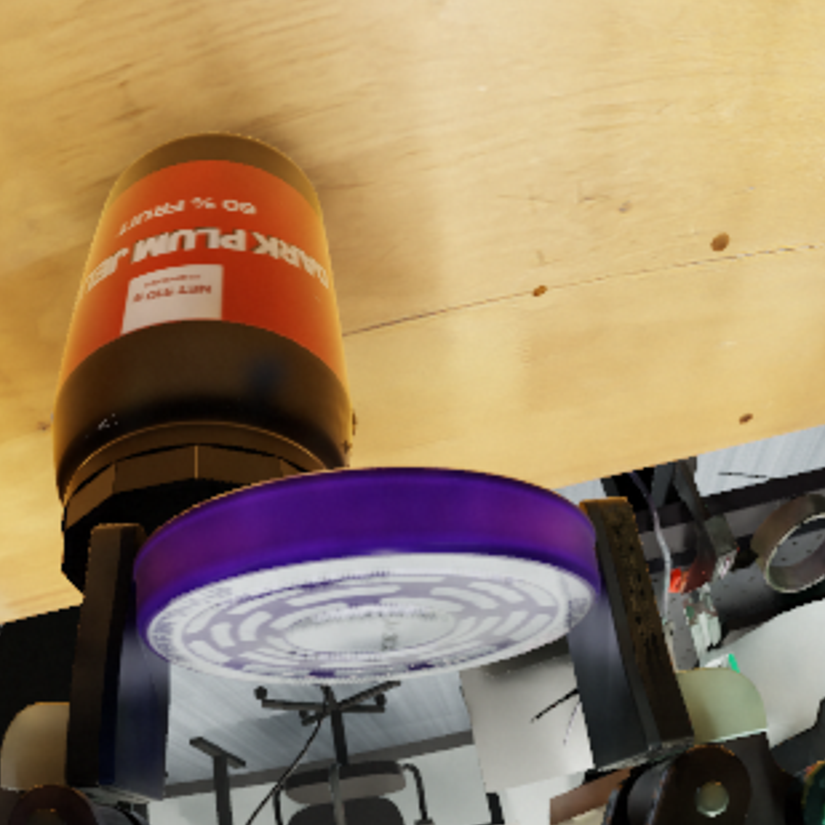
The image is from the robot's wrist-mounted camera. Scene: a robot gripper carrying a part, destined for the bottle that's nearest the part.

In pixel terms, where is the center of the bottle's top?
(202, 567)

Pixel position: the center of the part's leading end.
(366, 576)

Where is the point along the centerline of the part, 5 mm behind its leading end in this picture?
(369, 609)

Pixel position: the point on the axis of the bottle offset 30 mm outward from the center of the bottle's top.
(208, 707)

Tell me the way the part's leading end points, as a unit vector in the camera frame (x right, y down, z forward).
[-0.10, -0.91, 0.40]

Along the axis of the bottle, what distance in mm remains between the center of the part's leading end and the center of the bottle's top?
24.8 mm

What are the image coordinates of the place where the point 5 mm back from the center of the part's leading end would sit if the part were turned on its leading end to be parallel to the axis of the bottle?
(371, 607)

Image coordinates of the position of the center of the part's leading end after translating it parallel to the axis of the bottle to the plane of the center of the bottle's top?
(346, 445)

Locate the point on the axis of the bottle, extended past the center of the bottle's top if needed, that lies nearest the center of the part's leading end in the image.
(206, 681)

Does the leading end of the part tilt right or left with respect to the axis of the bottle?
right

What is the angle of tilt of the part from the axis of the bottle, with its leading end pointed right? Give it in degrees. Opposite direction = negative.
3

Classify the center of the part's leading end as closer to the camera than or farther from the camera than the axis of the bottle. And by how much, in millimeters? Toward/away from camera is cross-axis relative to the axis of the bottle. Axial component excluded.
closer, 35.9 mm

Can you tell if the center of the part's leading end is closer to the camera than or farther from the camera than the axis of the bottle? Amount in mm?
closer, 35.9 mm

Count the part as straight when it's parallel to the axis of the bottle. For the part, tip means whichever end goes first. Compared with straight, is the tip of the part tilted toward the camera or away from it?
The tip is tilted 9° toward the camera.

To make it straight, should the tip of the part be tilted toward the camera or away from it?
The tip should be tilted 9° away from the camera.
